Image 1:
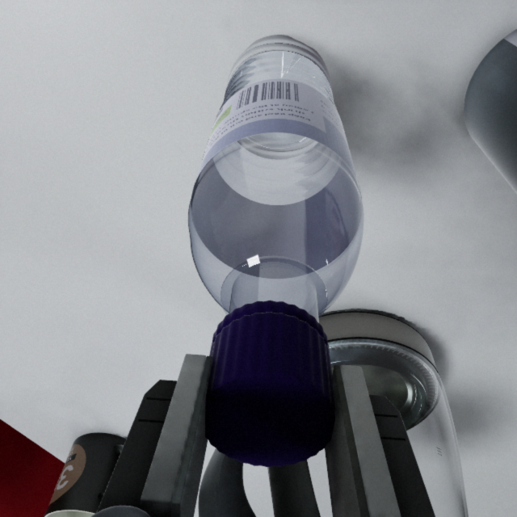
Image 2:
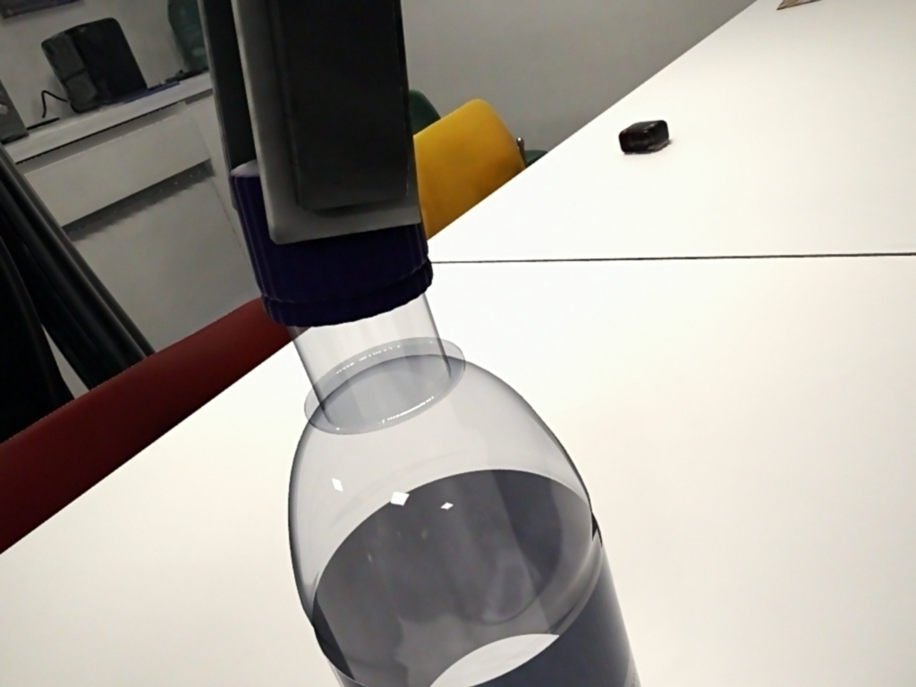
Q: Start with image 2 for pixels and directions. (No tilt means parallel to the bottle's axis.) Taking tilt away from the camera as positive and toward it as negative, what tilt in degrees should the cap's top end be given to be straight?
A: -2°
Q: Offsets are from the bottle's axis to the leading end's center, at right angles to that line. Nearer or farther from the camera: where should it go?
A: nearer
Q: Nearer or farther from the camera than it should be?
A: farther
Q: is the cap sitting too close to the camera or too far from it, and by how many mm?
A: too far from the camera, 0.7 mm
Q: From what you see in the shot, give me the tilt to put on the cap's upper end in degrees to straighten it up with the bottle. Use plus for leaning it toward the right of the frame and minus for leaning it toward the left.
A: -7°
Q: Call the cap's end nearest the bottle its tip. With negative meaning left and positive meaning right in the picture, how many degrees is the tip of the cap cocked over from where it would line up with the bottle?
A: -7°
